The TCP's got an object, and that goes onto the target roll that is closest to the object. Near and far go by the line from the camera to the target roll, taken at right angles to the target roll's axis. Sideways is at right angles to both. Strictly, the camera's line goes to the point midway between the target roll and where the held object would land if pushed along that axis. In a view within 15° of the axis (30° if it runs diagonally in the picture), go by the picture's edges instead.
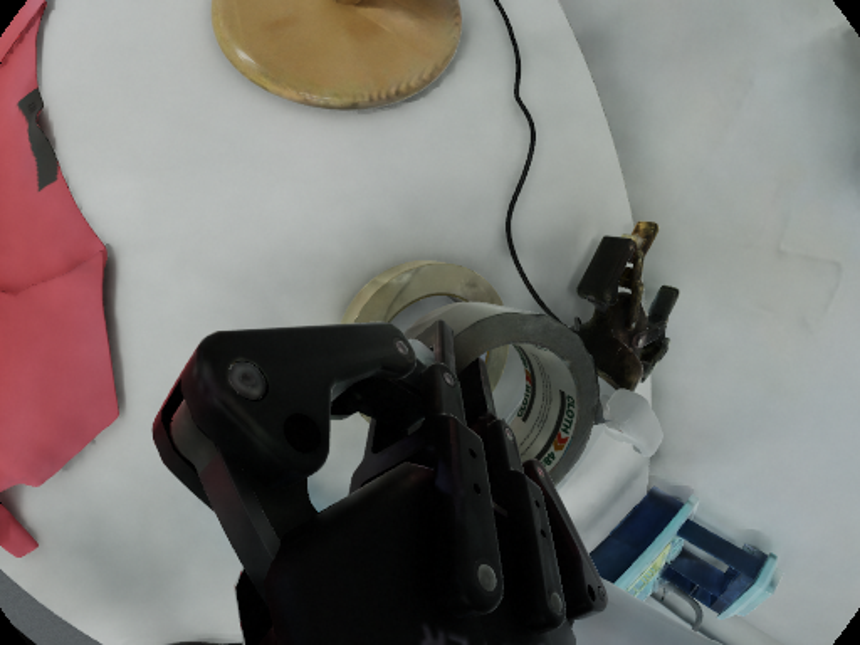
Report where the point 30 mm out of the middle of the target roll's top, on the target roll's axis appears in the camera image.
(460, 374)

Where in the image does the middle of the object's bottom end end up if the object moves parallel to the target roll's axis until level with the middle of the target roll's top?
(438, 372)

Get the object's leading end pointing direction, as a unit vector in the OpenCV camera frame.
[-0.30, -0.14, 0.94]

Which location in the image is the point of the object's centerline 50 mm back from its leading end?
(511, 429)

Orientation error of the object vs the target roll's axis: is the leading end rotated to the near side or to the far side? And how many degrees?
Far side, 11°

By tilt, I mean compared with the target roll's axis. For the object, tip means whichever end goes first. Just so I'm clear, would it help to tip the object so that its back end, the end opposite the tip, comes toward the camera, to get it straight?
No

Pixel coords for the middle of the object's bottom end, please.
(466, 393)

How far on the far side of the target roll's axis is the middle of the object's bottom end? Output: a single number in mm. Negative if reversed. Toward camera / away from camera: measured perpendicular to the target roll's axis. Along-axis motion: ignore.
+8.6

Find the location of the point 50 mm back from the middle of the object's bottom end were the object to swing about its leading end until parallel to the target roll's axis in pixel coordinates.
(523, 436)

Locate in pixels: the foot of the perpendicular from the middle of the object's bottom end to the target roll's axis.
(464, 376)

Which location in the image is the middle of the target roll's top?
(436, 357)
